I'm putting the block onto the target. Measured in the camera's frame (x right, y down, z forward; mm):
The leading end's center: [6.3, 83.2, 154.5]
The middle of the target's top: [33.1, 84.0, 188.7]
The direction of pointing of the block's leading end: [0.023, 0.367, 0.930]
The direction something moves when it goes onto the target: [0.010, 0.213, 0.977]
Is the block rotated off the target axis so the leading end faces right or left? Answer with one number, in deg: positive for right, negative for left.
+1
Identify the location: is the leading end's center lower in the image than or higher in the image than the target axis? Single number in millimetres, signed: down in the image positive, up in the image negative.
+6.5
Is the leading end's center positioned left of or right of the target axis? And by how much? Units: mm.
Left, 26.5 mm
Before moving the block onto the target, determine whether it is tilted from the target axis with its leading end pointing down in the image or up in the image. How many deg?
Down, 9 deg
